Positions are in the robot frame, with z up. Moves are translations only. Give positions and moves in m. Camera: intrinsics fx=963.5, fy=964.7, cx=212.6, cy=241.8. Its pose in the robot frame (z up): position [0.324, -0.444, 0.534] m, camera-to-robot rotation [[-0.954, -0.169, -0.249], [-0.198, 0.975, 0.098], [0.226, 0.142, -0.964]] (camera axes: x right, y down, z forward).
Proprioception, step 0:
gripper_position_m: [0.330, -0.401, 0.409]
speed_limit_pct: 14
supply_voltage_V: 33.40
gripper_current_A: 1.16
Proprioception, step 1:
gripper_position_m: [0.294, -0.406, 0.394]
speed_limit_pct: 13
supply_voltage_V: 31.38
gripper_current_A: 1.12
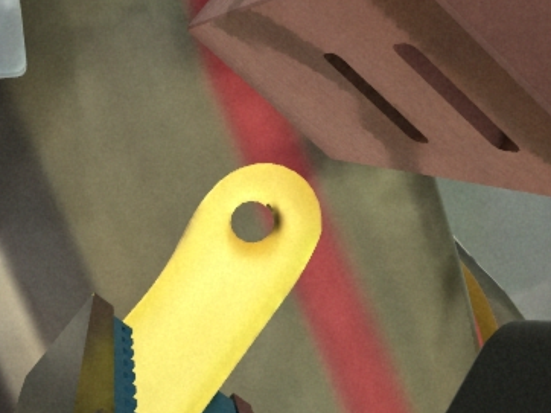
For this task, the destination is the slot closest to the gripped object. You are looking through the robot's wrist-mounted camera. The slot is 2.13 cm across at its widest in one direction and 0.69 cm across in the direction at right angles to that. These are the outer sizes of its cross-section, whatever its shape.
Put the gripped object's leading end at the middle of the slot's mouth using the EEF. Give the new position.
[0.284, -0.420, 0.393]
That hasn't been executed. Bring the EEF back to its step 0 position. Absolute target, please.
[0.330, -0.401, 0.409]
